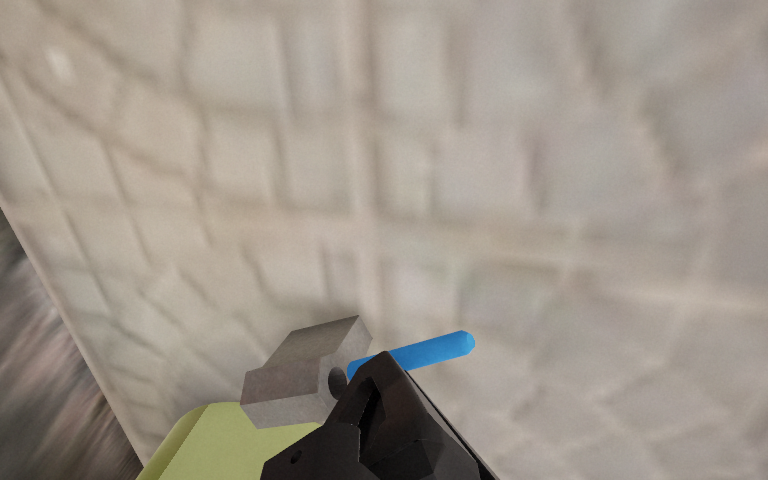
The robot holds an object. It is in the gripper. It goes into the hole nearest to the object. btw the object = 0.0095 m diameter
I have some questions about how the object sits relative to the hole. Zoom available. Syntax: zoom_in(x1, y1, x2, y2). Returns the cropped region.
zoom_in(290, 310, 440, 460)
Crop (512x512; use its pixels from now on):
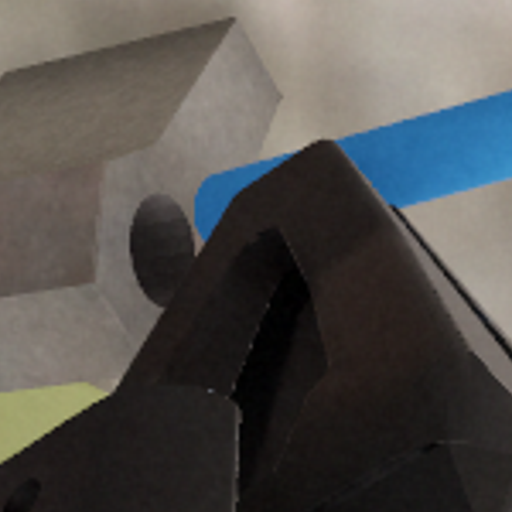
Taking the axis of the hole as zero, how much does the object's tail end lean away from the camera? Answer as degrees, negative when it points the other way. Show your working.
Leading end at (217, 215)
30 mm back along its center line: (413, 161)
If it were straight, that would be at (439, 176)
The difference has a component of 19.4 px closer to the camera
At about 3.99 px/mm, that's 19.4 / 3.99 = 4.9 mm
Its tail end leans asin(4.9 / 30) = 9° that way, so its leading end points farther from the camera
Answer: -9
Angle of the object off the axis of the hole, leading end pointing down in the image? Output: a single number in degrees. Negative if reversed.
4
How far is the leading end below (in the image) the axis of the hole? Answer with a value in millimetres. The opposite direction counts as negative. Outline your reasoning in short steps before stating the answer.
Leading end at (217, 215), hole at (163, 250)
Gap along the axis ≈ 8.5 mm
Pushed straight in, it lands at (159, 225)
Its miss has a component of 24.5 px up in the image
Scale that way ≈ 8.5 px/mm
Offset = 24.5 / 8.5 = 2.9 mm
Answer: -2.9
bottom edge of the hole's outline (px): (171, 308)
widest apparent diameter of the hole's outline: 115 px
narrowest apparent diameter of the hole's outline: 65 px
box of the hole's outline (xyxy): [129, 193, 195, 308]
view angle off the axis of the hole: 55°
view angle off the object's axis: 47°
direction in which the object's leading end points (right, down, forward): [-0.75, 0.35, 0.56]
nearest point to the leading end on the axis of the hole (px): (221, 240)
